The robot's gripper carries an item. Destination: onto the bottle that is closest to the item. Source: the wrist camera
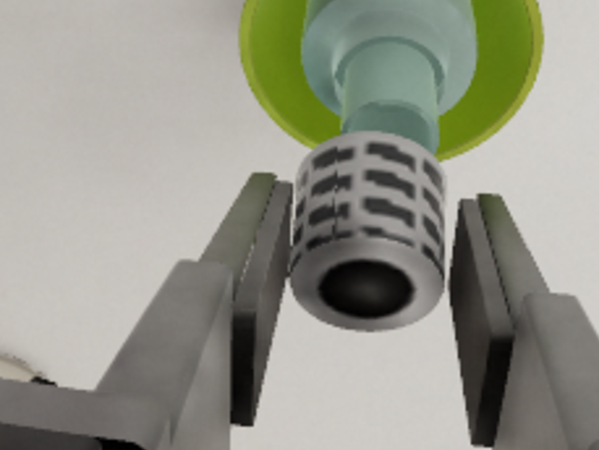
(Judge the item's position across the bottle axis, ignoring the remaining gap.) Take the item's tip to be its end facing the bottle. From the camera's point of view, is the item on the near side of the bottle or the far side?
The near side.
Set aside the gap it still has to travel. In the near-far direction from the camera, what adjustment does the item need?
Move it farther from the camera.
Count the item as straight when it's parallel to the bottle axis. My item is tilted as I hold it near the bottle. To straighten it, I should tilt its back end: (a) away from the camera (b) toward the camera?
b
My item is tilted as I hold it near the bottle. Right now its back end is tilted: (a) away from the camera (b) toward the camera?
a
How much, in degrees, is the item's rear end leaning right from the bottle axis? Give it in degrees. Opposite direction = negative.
-1
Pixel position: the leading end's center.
(371, 188)
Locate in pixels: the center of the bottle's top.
(389, 139)
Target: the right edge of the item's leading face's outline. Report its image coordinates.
(447, 190)
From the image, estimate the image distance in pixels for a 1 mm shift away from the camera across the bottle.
3.9
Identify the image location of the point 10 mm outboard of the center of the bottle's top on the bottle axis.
(389, 171)
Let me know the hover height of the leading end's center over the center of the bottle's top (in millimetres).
20.9 mm
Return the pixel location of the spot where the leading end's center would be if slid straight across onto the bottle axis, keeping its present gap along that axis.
(389, 209)
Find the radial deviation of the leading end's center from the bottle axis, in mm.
6.0 mm
